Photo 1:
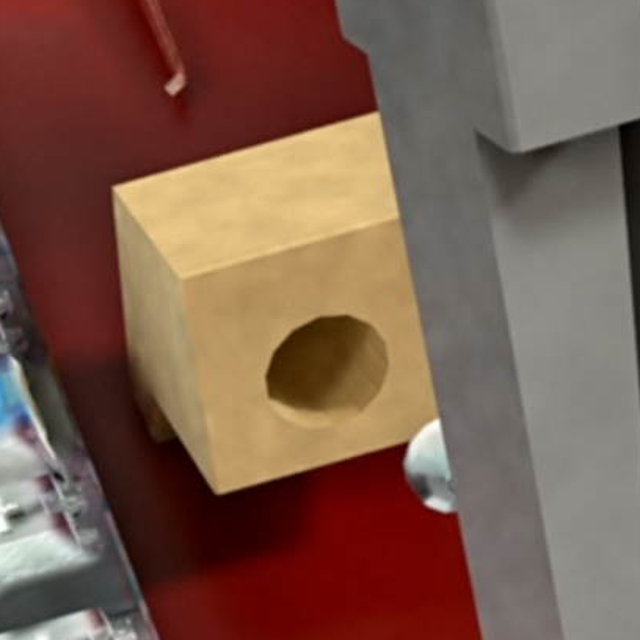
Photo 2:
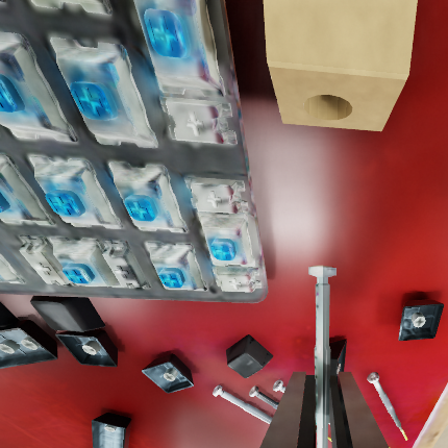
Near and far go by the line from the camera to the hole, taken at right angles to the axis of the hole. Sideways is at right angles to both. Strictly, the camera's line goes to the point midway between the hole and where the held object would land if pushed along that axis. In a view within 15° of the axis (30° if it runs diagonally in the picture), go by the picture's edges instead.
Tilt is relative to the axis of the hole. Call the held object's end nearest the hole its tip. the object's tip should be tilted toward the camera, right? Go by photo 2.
yes
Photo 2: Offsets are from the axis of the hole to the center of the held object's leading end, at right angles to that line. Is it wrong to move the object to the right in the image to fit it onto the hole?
No
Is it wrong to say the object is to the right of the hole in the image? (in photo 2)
Yes
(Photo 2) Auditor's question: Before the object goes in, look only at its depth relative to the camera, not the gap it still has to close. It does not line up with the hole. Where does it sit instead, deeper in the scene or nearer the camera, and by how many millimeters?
Nearer the camera, 8.9 mm
